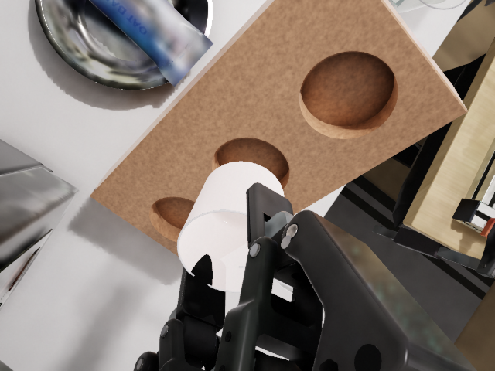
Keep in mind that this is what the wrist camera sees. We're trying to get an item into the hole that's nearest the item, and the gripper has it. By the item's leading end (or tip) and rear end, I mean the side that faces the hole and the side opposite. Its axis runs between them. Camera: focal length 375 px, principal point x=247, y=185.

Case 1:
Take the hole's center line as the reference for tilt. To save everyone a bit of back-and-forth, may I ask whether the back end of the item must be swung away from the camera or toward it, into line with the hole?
Away

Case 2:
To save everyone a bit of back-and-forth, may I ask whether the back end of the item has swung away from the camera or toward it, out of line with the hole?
Toward
